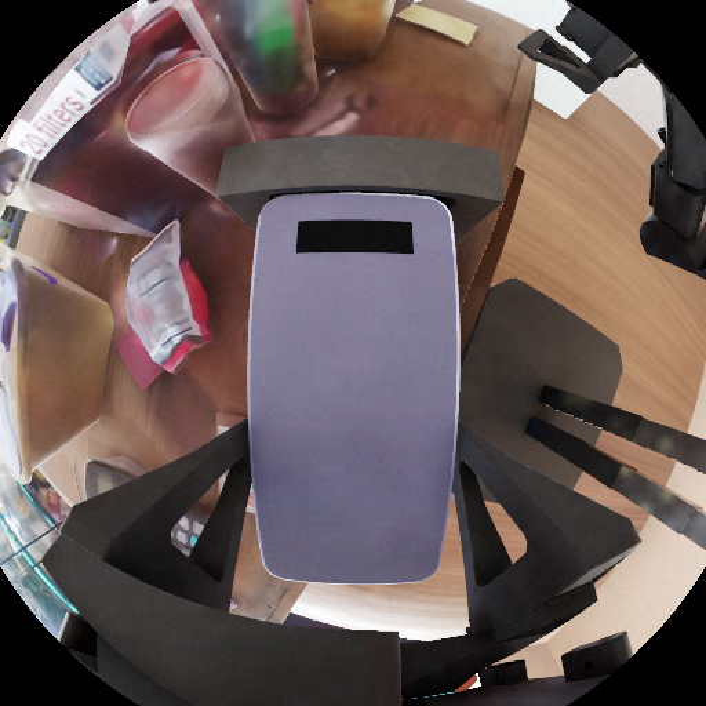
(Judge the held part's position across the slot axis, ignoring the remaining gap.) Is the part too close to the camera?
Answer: Yes.

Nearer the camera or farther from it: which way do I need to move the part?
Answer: Farther from it.

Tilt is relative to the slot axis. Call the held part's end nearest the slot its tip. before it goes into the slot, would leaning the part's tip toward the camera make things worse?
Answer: no

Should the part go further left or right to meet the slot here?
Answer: right

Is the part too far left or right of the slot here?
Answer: left

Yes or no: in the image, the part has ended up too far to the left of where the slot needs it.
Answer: Yes
